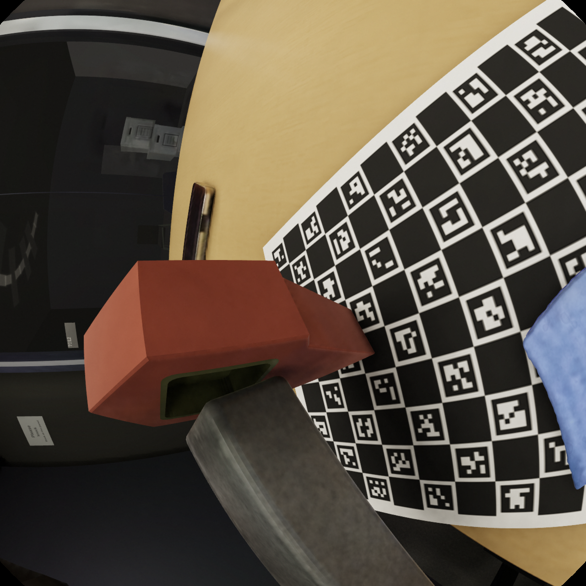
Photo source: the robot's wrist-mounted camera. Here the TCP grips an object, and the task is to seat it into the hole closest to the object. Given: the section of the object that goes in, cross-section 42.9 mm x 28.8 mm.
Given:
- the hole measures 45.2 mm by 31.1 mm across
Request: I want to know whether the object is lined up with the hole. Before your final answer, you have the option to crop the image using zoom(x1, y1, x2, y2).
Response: zoom(100, 246, 440, 586)
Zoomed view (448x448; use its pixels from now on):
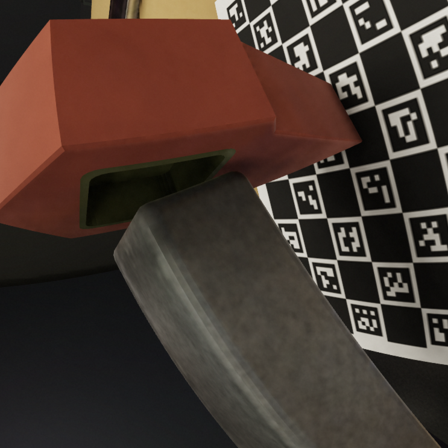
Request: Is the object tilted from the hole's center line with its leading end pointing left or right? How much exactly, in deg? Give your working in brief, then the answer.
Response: Leading end at (167, 213)
50 mm back along its center line: (269, 376)
If it were straight, that would be at (240, 390)
The difference has a component of 33.1 px right
At about 4.07 px/mm, that's 33.1 / 4.07 = 8.1 mm
Its back end leans asin(8.1 / 50) = 9° that way, so its leading end points left
Final answer: 9 deg left
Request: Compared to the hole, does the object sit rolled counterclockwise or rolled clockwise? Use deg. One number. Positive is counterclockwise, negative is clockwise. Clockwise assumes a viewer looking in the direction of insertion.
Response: -3
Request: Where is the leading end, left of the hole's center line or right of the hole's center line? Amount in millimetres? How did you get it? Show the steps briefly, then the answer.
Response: Leading end at (167, 213), hole at (145, 197)
Gap along the axis ≈ 5.3 mm
Pushed straight in, it lands at (161, 194)
Its miss has a component of 15.8 px right
Scale that way ≈ 3.79 px/mm
Offset = 15.8 / 3.79 = 4.2 mm
Final answer: 4.2 mm right
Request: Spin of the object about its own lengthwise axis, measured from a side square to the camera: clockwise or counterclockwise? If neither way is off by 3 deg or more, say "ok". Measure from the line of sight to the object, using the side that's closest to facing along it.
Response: Clockwise
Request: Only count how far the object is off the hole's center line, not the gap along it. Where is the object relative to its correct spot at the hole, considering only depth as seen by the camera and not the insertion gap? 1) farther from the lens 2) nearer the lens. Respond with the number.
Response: 1
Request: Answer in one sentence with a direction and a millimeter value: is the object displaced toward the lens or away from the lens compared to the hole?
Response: It is displaced 1.6 mm away from the lens.
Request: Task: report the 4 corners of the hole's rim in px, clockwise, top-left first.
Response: (90, 175), (230, 152), (179, 209), (85, 227)
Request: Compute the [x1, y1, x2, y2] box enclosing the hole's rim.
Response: [85, 152, 230, 227]
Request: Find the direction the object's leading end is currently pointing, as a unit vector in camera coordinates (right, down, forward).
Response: [-0.52, -0.75, 0.41]
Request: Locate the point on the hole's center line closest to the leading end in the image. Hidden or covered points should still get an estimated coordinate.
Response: (151, 216)
